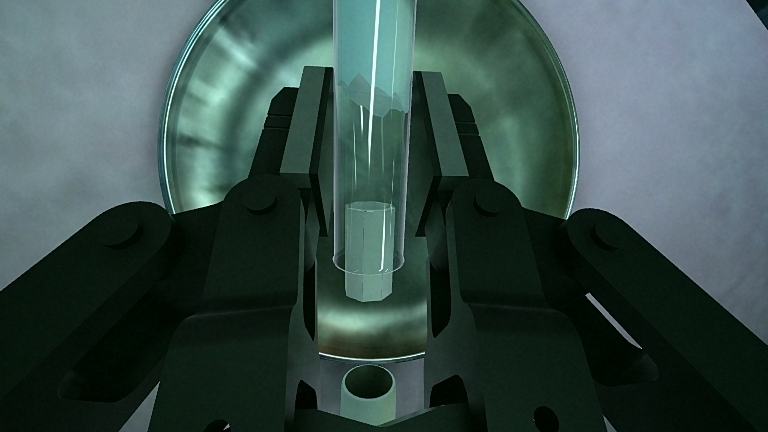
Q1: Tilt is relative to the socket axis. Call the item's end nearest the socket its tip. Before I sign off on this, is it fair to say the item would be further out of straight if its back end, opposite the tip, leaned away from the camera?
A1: No

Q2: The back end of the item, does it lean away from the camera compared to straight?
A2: No

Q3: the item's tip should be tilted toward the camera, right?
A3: yes

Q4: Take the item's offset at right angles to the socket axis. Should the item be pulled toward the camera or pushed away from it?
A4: pushed

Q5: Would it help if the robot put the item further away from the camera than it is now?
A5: Yes

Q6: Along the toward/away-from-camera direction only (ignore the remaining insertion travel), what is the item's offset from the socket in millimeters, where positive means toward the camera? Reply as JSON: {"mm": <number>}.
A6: {"mm": 3.6}

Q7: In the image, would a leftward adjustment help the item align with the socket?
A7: No
